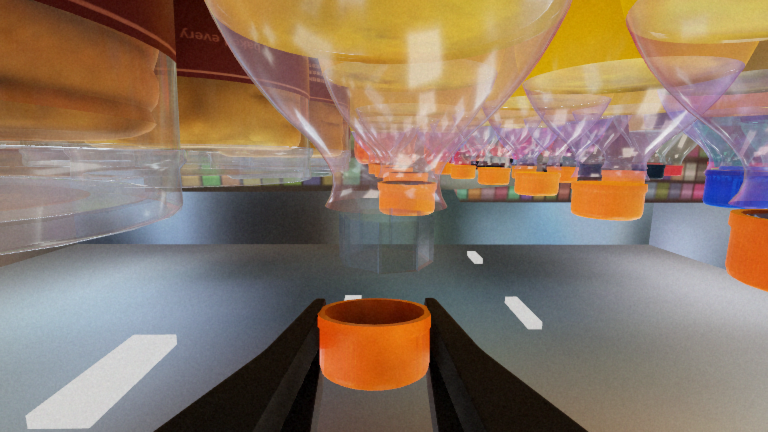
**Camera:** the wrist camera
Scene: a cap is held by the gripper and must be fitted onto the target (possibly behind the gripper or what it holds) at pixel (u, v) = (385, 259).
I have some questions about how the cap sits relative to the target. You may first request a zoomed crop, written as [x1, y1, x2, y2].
[280, 170, 480, 370]
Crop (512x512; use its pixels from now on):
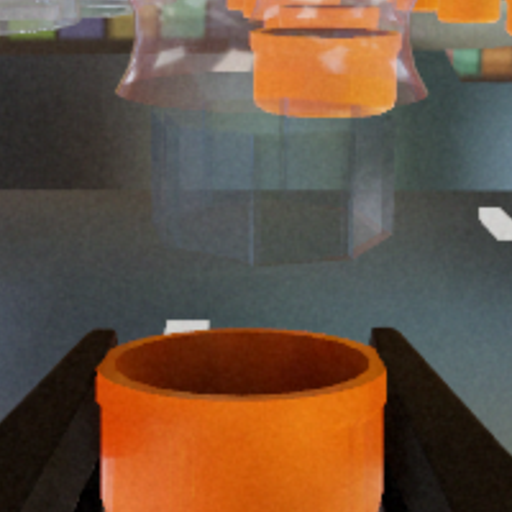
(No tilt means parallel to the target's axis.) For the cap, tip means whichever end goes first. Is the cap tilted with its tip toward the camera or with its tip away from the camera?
It's tilted 10° with its tip away from the camera.
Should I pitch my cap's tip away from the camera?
No.
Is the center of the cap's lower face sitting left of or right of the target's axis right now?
Left
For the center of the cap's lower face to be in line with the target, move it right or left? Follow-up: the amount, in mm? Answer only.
Right, 2.9 mm
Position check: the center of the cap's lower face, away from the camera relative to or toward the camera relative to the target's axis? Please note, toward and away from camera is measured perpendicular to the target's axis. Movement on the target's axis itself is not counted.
Toward
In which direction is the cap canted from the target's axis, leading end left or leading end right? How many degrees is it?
0°
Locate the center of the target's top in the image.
[270, 229]
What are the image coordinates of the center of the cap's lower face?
[242, 359]
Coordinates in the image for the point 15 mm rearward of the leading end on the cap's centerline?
[242, 497]
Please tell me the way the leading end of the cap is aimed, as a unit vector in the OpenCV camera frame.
[0.00, -1.00, 0.01]
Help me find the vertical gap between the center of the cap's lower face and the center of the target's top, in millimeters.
14.0 mm
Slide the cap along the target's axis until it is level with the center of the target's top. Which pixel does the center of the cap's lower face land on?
[243, 235]
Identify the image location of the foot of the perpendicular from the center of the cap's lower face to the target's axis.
[269, 350]
